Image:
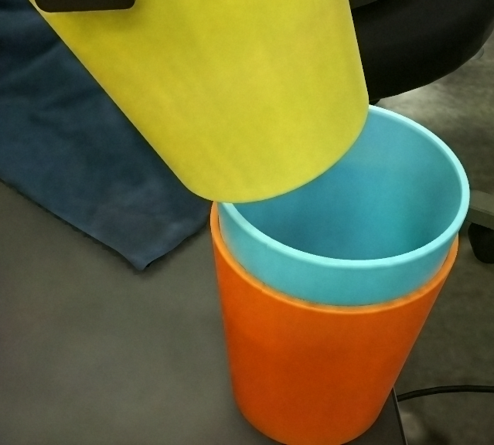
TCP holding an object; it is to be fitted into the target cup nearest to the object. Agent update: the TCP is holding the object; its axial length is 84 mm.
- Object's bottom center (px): (272, 132)
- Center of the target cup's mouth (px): (342, 174)
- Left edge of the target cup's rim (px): (222, 159)
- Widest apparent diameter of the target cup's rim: 240 px
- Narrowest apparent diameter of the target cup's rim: 151 px
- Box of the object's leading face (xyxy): [178, 66, 370, 206]
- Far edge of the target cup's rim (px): (349, 103)
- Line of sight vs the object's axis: 55°
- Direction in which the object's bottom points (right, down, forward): [0.35, 0.68, 0.64]
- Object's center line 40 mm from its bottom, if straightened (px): (285, 5)
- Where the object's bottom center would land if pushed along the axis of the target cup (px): (263, 217)
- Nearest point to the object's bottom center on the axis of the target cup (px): (355, 92)
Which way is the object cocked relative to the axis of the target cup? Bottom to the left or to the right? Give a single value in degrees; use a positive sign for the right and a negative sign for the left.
25
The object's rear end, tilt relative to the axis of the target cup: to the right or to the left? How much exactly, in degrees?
Left, 25°
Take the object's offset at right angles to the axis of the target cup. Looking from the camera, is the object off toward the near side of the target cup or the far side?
Near side
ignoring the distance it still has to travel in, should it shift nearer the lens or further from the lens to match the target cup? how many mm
further from the lens, 23.9 mm
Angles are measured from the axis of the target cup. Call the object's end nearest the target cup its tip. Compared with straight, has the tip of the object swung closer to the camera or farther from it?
farther
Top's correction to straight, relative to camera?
3° away from the camera.
